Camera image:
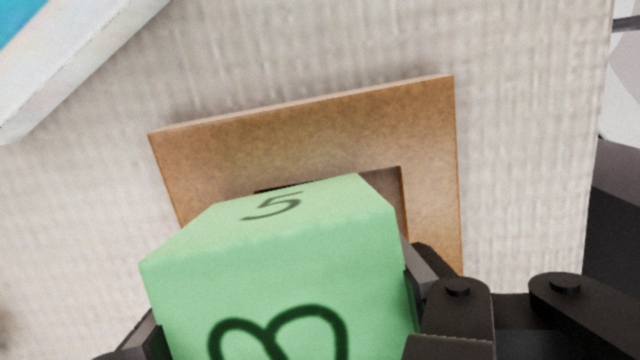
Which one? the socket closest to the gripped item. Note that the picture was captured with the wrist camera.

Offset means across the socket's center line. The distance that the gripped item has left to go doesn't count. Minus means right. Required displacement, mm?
-18 mm

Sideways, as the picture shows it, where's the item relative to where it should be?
Too far left

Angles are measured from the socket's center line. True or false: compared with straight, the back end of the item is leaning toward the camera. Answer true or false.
true

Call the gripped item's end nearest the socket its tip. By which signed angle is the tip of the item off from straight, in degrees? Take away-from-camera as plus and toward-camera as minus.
+10°

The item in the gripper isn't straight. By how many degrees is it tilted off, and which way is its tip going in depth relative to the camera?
10°, tip away from the camera

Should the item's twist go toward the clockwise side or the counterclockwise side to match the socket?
clockwise

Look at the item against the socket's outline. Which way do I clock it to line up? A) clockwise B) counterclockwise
A

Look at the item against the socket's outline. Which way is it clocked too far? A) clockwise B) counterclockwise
B

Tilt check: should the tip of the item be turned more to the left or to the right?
right

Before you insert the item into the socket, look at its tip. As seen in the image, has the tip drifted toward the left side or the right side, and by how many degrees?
The left side, 2 degrees
